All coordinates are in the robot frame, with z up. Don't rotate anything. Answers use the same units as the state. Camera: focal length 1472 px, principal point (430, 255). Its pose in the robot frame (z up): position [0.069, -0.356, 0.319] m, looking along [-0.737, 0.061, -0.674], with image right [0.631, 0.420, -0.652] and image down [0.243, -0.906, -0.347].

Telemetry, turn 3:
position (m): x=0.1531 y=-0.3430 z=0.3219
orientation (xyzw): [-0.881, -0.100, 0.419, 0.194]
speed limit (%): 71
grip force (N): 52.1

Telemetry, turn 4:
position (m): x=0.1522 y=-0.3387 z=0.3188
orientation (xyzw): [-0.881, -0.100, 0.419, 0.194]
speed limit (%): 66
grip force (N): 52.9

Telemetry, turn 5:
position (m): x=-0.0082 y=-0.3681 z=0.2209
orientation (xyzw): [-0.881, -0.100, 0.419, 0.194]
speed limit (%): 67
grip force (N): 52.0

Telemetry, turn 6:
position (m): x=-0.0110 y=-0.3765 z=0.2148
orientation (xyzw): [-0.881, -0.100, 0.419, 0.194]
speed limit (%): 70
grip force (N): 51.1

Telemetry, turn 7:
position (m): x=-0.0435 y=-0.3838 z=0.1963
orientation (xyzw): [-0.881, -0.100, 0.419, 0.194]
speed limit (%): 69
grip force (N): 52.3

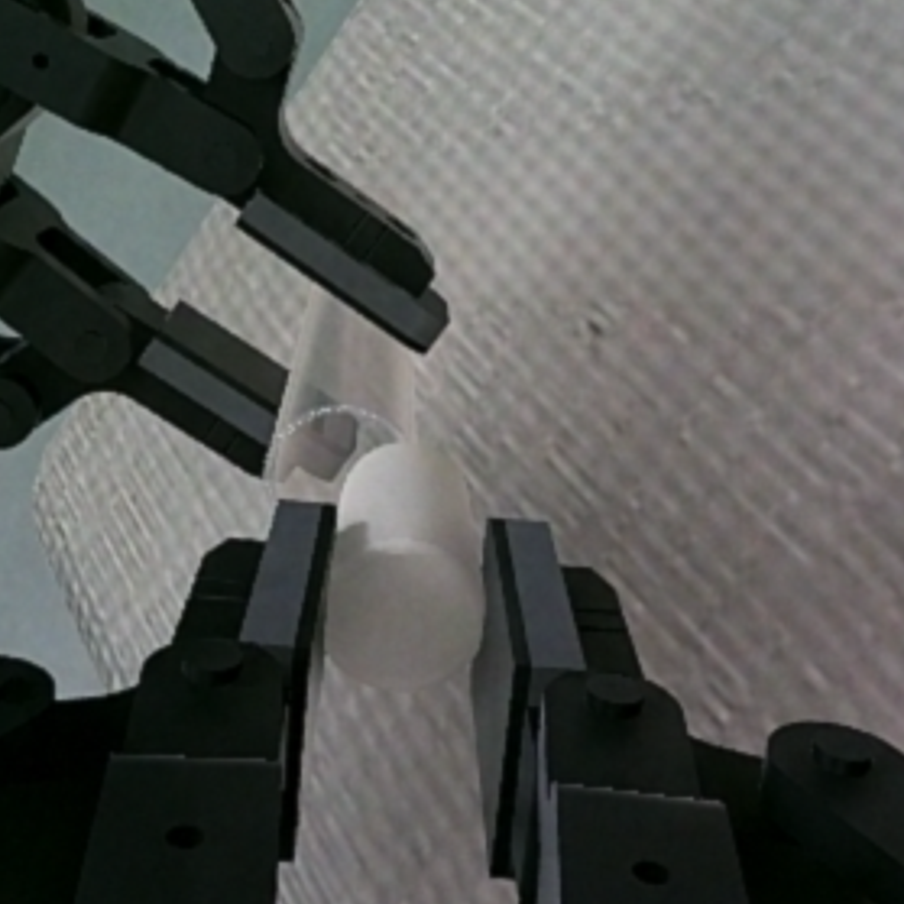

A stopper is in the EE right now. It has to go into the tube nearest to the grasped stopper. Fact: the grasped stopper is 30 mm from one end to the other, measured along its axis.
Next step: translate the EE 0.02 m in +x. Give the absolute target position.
x=-0.0235 y=-0.3838 z=0.1963
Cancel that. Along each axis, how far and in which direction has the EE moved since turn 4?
x=-0.1957 y=-0.0451 z=-0.1225
